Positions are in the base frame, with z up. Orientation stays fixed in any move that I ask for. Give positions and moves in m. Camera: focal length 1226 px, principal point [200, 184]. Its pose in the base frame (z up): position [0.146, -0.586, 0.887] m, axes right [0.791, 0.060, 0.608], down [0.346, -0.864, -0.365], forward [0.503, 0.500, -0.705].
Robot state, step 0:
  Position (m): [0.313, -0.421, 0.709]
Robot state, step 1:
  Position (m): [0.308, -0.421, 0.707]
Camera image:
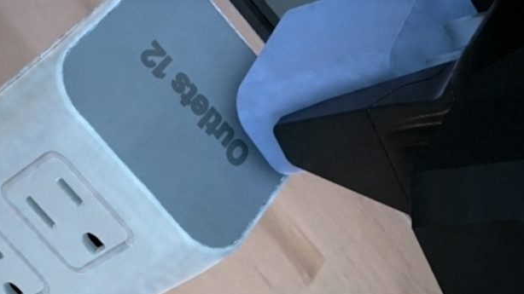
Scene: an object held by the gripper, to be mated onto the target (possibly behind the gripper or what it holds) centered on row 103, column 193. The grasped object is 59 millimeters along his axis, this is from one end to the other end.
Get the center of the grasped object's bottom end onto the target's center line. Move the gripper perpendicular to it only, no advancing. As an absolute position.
[0.284, -0.433, 0.707]
